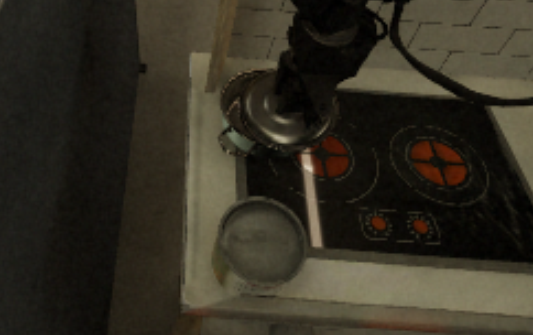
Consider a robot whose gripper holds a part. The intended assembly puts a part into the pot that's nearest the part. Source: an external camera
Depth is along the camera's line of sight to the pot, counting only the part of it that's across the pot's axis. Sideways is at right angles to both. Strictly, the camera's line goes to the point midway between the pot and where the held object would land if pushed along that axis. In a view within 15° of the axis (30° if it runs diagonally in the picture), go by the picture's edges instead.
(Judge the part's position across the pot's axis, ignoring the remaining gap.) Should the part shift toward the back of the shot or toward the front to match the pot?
Toward the back
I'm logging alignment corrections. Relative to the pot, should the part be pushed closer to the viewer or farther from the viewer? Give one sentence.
It should be pushed farther from the viewer.
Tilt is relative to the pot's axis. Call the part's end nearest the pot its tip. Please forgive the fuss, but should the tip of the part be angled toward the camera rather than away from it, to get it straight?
Yes
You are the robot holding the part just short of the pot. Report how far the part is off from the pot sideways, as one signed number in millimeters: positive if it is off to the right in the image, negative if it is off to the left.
+15.3 mm
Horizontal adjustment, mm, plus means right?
-15.3 mm
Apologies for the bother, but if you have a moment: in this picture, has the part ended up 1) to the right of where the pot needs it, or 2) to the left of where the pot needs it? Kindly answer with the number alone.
1
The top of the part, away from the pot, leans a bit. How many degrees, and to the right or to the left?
7.9° to the left
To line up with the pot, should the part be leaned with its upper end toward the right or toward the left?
Its upper end should be leaned toward the right.
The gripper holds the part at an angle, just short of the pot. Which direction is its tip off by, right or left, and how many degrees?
Right, 7.9 degrees
